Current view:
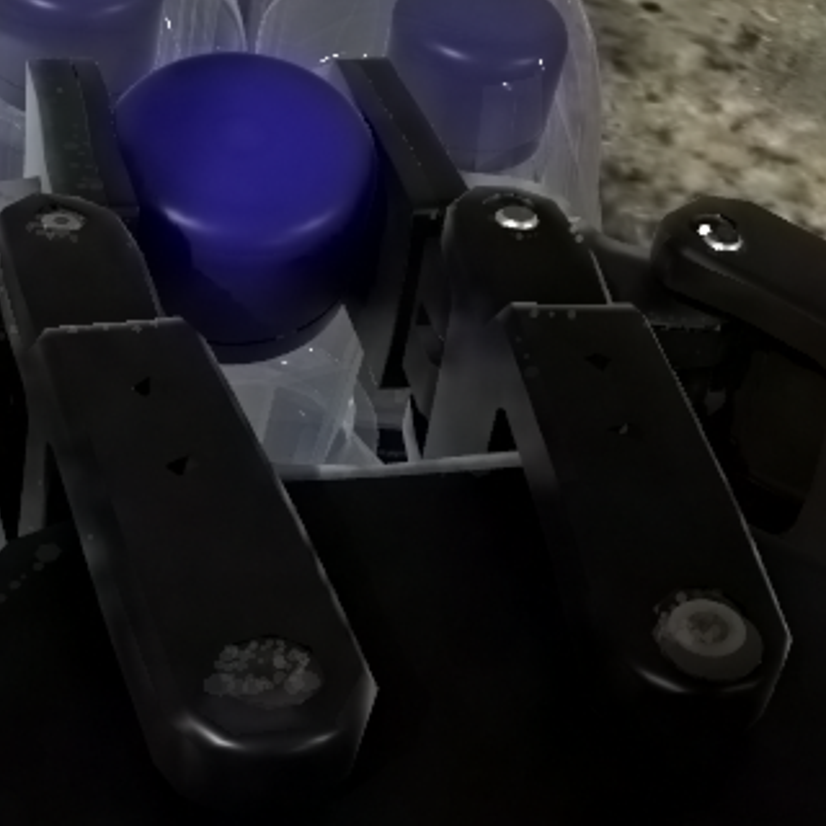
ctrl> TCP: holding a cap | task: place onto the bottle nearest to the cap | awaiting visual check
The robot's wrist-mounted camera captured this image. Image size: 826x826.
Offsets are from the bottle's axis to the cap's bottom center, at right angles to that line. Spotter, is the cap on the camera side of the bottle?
No
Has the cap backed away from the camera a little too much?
Yes
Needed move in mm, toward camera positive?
1.6 mm
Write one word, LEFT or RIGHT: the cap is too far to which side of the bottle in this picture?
LEFT
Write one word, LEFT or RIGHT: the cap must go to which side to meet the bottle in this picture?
RIGHT
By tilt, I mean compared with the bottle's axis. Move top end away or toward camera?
away
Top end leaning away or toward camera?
toward
